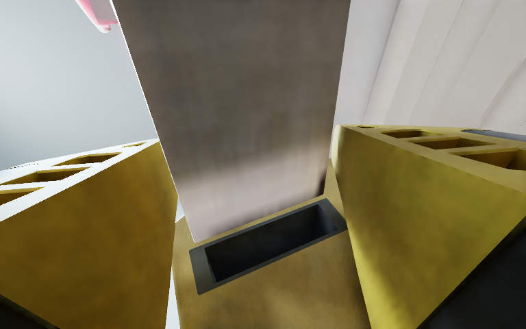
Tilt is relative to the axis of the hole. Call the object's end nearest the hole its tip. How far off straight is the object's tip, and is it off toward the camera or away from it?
6°, toward the camera
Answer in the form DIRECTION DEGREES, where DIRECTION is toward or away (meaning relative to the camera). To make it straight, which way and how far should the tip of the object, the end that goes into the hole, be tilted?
away 6
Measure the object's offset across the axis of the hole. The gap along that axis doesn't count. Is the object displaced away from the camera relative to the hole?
Yes
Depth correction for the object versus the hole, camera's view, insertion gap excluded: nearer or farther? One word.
nearer
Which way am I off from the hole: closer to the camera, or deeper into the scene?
Deeper into the scene.
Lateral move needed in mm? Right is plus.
5.4 mm
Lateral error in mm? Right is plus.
-5.4 mm
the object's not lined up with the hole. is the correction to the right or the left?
to the right
